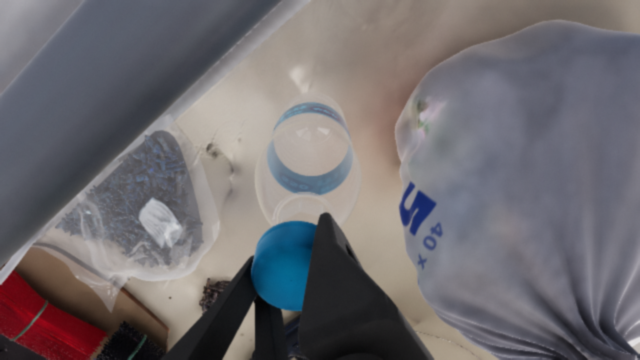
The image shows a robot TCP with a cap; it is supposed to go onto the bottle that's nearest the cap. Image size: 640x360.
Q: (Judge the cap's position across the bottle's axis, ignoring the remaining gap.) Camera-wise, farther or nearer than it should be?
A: Nearer

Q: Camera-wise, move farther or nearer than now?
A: Farther

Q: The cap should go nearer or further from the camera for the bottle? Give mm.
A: Further, 2.3 mm.

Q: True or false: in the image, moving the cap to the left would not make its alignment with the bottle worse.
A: False

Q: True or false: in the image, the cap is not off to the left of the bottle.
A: False

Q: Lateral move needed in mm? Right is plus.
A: 2.1 mm

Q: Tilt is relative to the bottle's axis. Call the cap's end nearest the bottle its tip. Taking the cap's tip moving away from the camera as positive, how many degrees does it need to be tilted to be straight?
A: 6.2°

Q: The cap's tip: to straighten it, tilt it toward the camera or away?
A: Away, by 6.2°.
